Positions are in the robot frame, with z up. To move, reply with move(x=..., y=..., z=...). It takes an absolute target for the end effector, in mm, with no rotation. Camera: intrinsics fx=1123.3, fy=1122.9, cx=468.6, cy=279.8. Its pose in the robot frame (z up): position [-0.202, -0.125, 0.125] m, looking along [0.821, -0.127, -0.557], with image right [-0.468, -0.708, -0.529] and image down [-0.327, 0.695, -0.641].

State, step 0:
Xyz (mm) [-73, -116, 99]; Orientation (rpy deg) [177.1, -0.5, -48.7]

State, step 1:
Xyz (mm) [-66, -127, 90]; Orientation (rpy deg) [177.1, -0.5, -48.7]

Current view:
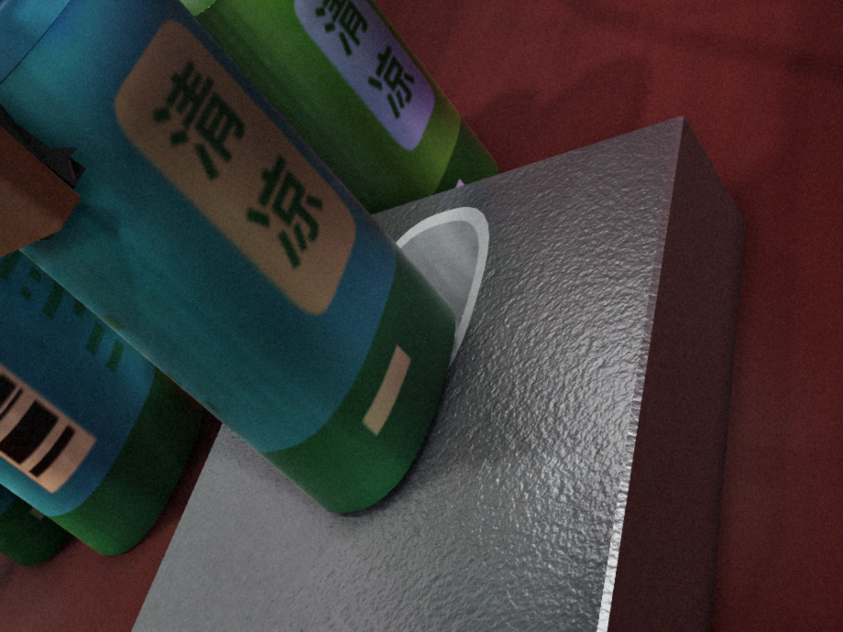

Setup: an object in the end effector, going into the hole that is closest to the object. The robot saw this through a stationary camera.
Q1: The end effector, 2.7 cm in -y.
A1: move(x=-66, y=-154, z=90)

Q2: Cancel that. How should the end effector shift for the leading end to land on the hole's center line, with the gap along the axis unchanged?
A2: move(x=-51, y=-140, z=90)
